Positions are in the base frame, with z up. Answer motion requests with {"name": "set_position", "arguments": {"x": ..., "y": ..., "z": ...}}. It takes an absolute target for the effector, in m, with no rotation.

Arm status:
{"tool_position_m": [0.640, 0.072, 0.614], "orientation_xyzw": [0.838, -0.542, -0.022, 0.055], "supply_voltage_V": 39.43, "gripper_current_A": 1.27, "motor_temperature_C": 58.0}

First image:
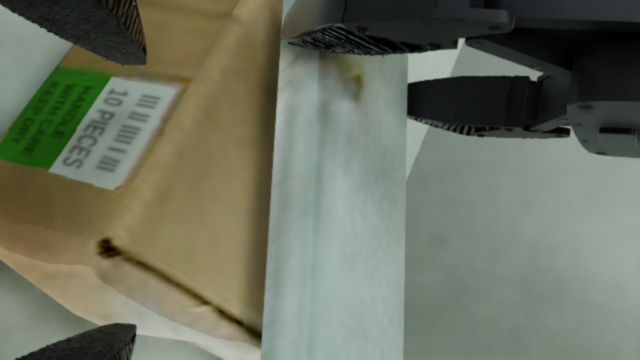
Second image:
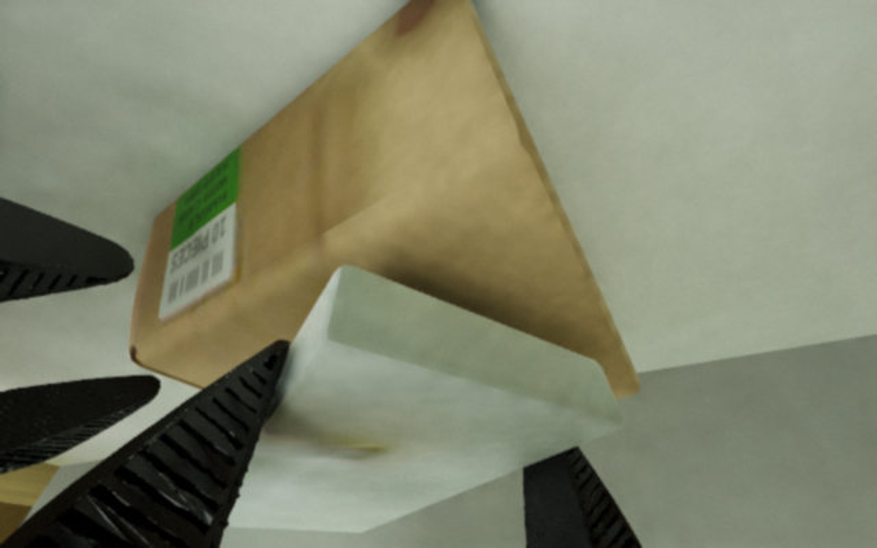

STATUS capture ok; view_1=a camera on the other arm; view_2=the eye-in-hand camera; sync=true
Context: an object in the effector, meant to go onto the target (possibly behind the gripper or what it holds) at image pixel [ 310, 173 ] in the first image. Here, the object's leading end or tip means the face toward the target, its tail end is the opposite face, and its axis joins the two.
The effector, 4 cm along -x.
{"name": "set_position", "arguments": {"x": 0.600, "y": 0.072, "z": 0.614}}
